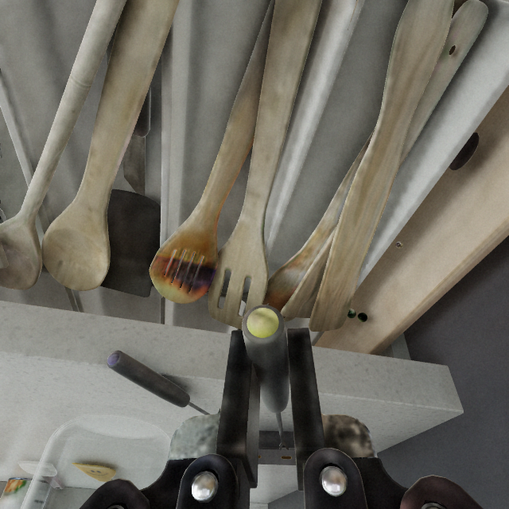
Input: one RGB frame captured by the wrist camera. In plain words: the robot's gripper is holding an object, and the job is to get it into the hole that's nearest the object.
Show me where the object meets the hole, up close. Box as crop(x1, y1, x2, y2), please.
crop(250, 409, 350, 509)
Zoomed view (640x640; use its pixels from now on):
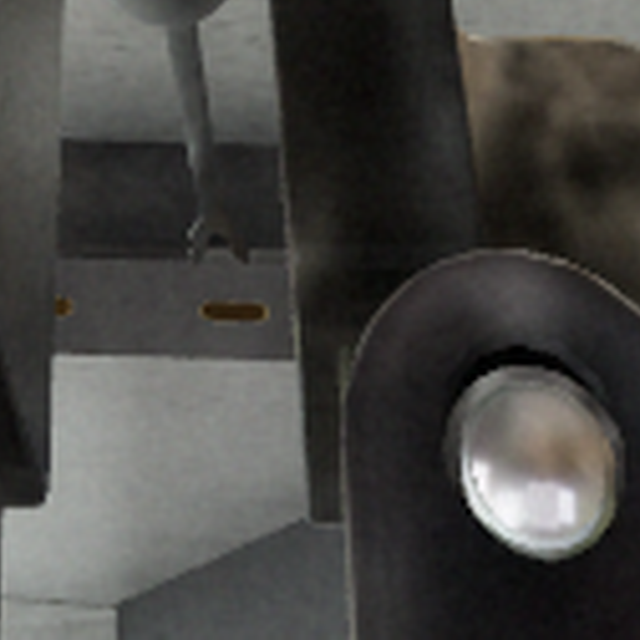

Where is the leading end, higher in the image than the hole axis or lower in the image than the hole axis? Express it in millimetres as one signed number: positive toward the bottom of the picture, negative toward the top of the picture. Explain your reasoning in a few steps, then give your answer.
Leading end at [220, 261], hole at [233, 311]
Gap along the axis ≈ 18.2 mm
Pushed straight in, it lands at [220, 252]
Its miss has a component of 58.7 px toward the top of the picture
Scale that way ≈ 8.92 px/mm
Offset = 58.7 / 8.92 = 6.6 mm
So: -6.6

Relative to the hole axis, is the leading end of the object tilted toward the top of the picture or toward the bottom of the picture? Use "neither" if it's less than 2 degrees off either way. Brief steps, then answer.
Leading end at [220, 261]
50 mm back along its center line: [209, 192]
If it were straight, that would be at [219, 289]
The difference has a component of 96.2 px toward the top of the picture
At about 11.09 px/mm, that's 96.2 / 11.09 = 8.7 mm
Its tail end leans asin(8.7 / 50) = 10° that way, so its leading end points toward the bottom of the picture
So: Down
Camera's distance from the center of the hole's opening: 32.7 cm
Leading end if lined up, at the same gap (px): [234, 323]
